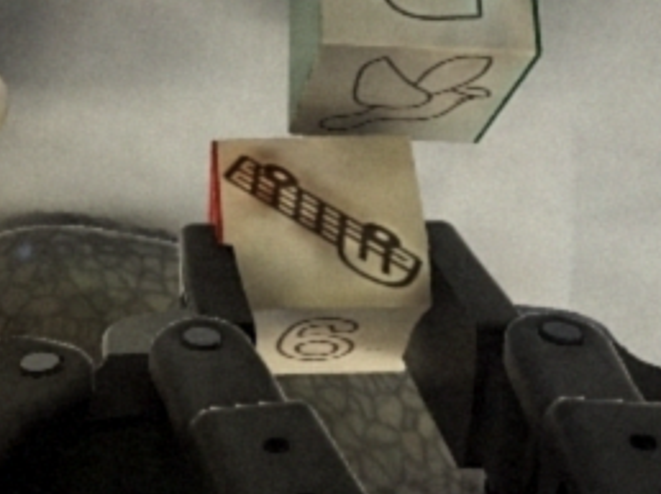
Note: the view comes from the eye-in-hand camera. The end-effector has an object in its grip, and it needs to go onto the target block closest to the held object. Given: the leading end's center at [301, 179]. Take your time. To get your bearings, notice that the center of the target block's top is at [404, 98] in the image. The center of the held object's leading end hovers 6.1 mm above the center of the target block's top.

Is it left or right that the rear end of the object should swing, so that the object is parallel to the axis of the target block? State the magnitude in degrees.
left, 4.1°
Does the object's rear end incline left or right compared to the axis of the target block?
right
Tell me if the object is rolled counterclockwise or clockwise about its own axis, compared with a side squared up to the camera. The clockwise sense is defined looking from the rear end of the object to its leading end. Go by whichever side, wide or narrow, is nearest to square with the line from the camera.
clockwise
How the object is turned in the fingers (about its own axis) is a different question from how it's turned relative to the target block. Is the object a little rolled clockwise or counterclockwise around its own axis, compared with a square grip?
counterclockwise
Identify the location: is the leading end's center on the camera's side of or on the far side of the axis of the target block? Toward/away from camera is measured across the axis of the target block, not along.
far side
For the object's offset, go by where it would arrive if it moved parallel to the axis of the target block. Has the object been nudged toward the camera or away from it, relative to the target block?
Away from it
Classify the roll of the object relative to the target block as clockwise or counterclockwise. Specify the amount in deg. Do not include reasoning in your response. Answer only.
counterclockwise, 4.2°
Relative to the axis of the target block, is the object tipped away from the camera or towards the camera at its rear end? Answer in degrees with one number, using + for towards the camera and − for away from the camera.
4.5
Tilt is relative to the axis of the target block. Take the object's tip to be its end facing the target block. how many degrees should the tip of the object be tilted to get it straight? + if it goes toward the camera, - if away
+4.5°
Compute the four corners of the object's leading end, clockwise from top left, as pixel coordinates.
[210, 138], [410, 131], [382, 216], [208, 221]
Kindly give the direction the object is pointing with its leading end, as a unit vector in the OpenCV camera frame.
[0.00, -0.88, 0.47]
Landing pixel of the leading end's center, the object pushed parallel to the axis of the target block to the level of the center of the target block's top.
[301, 146]
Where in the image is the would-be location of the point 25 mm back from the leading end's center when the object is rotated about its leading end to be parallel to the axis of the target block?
[304, 324]
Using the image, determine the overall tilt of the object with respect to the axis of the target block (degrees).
6.0°
